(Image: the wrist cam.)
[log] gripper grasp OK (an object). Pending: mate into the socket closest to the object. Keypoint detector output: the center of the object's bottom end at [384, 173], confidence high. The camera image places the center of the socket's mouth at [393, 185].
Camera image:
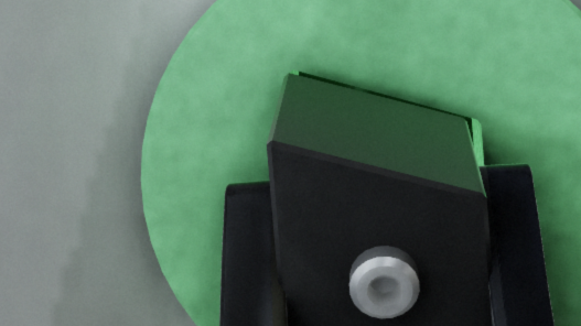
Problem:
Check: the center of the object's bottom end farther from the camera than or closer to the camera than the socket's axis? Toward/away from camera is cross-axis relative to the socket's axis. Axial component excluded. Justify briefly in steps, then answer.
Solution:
Leading end at [384, 173], socket at [393, 185]
Gap along the axis ≈ 2.6 mm
Pushed straight in, it lands at [384, 168]
Its miss has a component of 17.6 px closer to the camera
Scale that way ≈ 6.77 px/mm
Offset = 17.6 / 6.77 = 2.6 mm
So: Closer

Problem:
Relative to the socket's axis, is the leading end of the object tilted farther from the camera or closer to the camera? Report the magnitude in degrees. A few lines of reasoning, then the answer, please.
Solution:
If it were straight, the object would be seen about 17° from end-on
It's seen about 24° from end-on
Its tail end leans 24 - 17 = 7° farther from the camera, so its leading end points closer to the camera
So: Closer, 7°

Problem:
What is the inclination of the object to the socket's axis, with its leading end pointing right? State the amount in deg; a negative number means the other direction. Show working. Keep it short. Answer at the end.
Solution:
Leading end at [384, 173]
20 mm back along its center line: [387, 242]
If it were straight, that would be at [385, 223]
The difference has a component of 0.7 px right
At about 8.38 px/mm, that's 0.7 / 8.38 = 0.1 mm
Its tail end leans asin(0.1 / 20) = 0° that way
So: 0
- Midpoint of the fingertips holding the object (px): [384, 202]
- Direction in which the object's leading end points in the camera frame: [-0.01, -0.30, 0.95]
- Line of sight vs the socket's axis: 18°
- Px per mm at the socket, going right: 7.0
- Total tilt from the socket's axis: 7°
